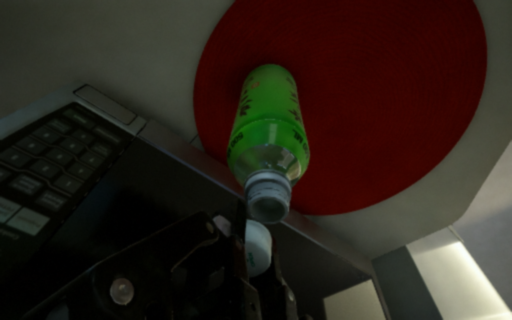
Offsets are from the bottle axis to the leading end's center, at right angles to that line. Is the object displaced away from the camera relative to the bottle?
Yes
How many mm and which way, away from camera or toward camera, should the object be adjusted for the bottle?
14 mm toward the camera.
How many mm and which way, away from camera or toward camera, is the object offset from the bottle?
14 mm away from the camera.
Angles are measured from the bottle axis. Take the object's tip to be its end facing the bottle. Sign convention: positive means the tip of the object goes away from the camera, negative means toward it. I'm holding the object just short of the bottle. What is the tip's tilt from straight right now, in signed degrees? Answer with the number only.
9.8
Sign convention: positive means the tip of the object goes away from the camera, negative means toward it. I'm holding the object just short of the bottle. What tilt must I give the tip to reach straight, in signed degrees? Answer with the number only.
-9.8
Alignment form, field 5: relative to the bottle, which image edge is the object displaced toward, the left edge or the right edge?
Left edge
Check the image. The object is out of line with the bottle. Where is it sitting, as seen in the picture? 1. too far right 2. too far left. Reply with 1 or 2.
2
